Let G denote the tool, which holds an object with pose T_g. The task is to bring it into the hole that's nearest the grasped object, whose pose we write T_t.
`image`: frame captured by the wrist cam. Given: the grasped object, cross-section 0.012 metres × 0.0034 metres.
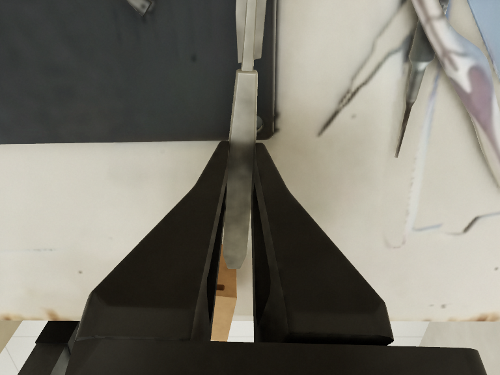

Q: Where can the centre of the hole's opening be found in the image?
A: [212, 286]
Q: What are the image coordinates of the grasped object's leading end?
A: [233, 267]
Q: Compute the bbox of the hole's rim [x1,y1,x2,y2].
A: [200, 282, 224, 290]
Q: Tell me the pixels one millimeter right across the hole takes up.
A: 1.9
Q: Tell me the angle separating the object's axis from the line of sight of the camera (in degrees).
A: 38°
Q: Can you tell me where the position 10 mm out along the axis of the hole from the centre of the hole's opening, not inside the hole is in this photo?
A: [215, 272]
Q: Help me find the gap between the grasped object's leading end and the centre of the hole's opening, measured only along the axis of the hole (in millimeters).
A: 16.0 mm
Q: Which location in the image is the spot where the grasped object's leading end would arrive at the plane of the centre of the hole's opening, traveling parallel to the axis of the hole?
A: [229, 289]
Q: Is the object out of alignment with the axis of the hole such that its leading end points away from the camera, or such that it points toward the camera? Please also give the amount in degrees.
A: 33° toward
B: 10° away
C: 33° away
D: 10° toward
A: B
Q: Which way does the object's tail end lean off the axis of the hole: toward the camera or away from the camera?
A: Toward
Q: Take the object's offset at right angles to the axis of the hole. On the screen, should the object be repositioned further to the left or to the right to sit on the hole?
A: It should be repositioned further to the left.
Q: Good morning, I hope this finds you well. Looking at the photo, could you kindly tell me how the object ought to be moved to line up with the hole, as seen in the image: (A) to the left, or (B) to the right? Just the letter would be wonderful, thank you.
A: A
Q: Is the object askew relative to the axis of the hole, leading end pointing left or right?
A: Right
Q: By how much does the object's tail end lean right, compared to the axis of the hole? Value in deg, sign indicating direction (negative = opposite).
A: -6
